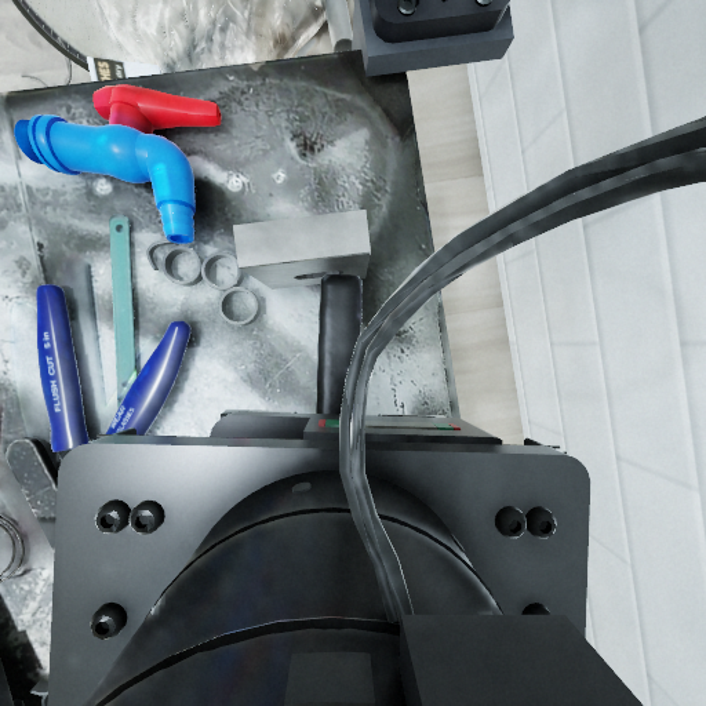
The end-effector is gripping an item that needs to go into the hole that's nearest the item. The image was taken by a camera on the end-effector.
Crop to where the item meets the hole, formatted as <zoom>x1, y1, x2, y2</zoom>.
<zoom>230, 220, 430, 420</zoom>
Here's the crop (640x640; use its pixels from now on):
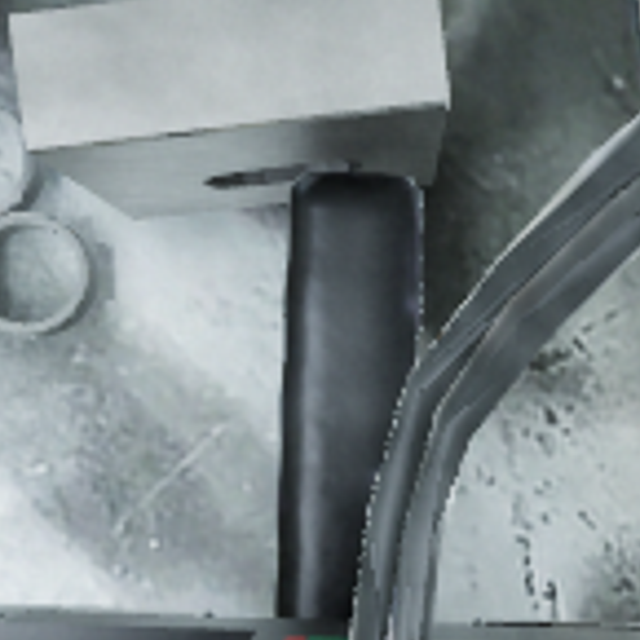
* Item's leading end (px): [357, 173]
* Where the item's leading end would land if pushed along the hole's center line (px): [354, 150]
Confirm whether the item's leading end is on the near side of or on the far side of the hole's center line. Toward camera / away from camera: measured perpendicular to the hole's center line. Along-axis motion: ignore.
Near side
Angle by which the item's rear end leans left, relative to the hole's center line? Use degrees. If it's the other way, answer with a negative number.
9
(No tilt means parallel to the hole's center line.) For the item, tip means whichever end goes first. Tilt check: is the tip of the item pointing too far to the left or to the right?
right
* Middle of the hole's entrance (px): [283, 174]
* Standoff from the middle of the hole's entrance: 3.5 mm
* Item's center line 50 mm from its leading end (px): [345, 502]
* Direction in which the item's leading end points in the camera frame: [0.04, -1.00, -0.03]
